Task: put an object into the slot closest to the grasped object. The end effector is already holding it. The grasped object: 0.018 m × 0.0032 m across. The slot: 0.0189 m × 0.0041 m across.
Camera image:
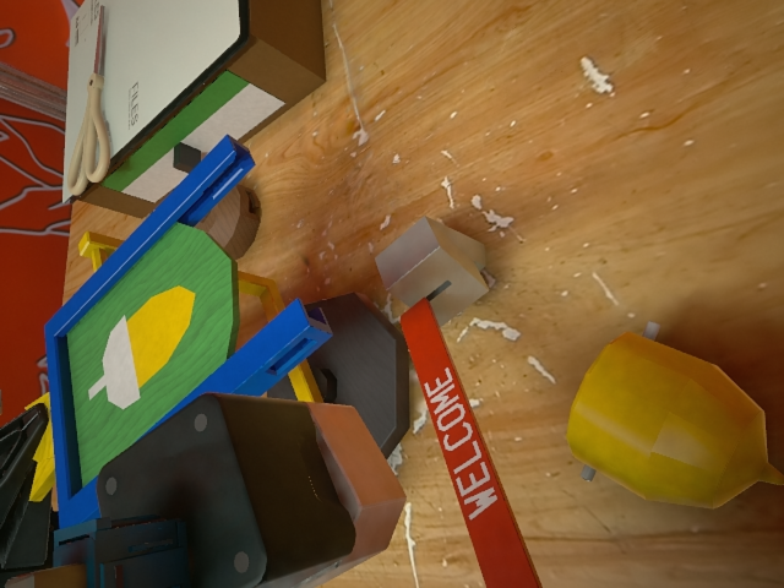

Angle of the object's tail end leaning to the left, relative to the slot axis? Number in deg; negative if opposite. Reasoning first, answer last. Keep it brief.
Leading end at (412, 306)
50 mm back along its center line: (441, 384)
If it were straight, that would be at (443, 383)
The difference has a component of 2.6 px to the left
At about 2.3 px/mm, that's 2.6 / 2.3 = 1.1 mm
Its tail end leans asin(1.1 / 50) = 1° that way, so its leading end points to the right
So: +1
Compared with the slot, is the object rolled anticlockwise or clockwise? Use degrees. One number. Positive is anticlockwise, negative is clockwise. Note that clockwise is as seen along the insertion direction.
+2
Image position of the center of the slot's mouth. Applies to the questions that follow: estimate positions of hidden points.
(435, 293)
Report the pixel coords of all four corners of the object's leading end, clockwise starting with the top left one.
(399, 315), (424, 295), (426, 297), (401, 317)
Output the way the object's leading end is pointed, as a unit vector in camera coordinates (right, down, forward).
[-0.22, -0.66, 0.72]
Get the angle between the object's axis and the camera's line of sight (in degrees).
46 degrees
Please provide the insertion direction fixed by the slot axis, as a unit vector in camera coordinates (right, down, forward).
[-0.24, -0.65, 0.72]
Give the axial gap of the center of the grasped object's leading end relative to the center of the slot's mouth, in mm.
3.1 mm
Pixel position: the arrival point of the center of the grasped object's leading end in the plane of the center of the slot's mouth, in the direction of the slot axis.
(411, 302)
